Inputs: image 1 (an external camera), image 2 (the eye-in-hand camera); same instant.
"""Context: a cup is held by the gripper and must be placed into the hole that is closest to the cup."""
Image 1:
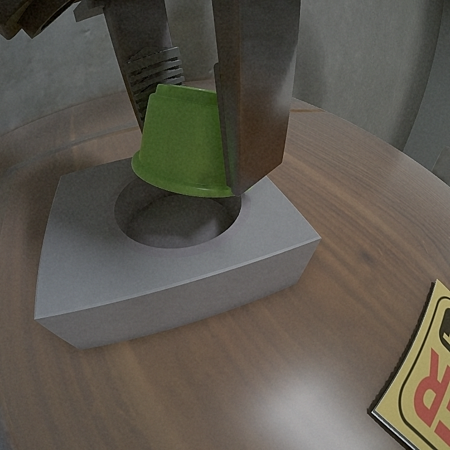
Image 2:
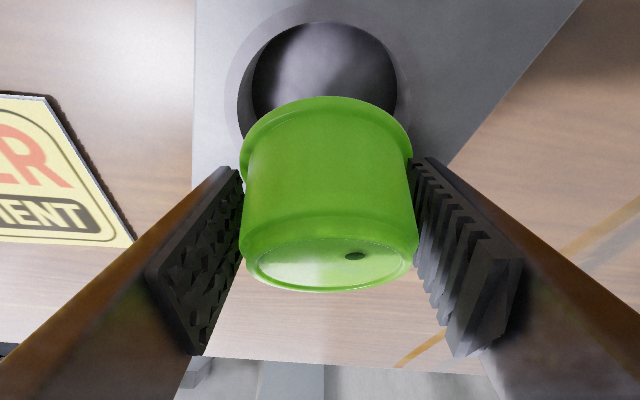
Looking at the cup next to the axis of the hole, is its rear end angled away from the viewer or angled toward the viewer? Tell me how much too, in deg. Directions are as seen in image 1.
9° away
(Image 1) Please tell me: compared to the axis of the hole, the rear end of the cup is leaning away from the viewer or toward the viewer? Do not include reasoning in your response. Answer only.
away
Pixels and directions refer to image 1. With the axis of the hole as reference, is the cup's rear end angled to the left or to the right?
right
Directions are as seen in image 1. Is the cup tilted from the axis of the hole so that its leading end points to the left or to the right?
left
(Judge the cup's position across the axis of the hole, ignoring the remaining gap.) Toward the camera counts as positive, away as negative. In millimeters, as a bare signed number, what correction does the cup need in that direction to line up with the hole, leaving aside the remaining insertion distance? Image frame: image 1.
5.8
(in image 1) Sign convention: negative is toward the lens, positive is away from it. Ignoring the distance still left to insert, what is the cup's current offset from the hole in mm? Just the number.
5.8
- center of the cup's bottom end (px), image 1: (193, 167)
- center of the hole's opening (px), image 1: (176, 197)
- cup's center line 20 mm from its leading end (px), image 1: (203, 119)
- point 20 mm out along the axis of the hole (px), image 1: (172, 154)
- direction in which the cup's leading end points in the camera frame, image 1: [-0.22, 0.81, 0.55]
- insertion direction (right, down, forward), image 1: [-0.06, 0.70, 0.71]
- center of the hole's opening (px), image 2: (323, 126)
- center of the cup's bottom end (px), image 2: (325, 170)
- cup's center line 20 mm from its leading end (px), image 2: (327, 228)
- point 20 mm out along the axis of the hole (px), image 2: (322, 159)
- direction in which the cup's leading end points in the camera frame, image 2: [-0.01, -0.82, 0.57]
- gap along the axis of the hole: 10.2 mm
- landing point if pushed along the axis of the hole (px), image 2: (325, 153)
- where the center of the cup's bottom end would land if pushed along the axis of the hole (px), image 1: (194, 188)
